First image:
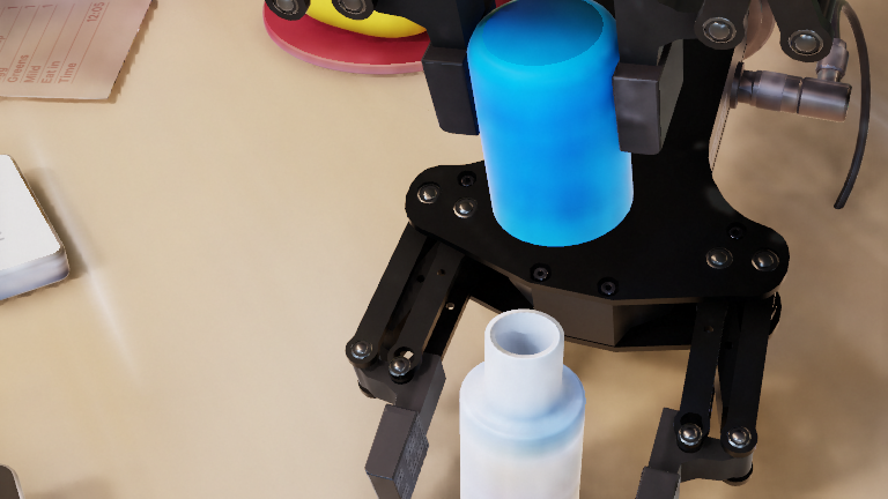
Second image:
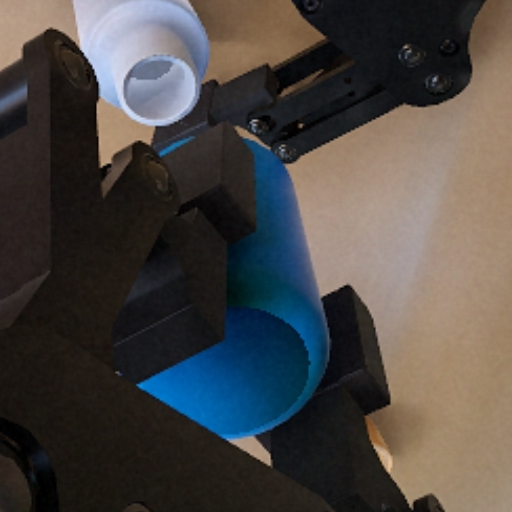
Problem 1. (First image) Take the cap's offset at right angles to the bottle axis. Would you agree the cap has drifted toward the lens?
Yes
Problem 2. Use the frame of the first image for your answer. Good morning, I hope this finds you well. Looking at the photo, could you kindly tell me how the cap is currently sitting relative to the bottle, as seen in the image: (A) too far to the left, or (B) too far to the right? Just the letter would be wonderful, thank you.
B
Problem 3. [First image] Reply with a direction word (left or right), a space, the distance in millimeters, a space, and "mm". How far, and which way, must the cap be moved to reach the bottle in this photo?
left 6 mm
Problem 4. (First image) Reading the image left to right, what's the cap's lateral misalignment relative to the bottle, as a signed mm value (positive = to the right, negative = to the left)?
+6 mm
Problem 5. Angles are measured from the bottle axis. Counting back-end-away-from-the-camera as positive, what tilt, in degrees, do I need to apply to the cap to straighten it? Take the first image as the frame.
6 degrees
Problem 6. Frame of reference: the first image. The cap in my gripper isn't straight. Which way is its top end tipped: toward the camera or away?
Toward the camera.
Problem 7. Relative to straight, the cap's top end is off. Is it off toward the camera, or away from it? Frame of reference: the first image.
toward
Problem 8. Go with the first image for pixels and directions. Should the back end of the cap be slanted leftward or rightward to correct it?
It should be slanted rightward.
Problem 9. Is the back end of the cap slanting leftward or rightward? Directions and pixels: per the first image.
It slants leftward.
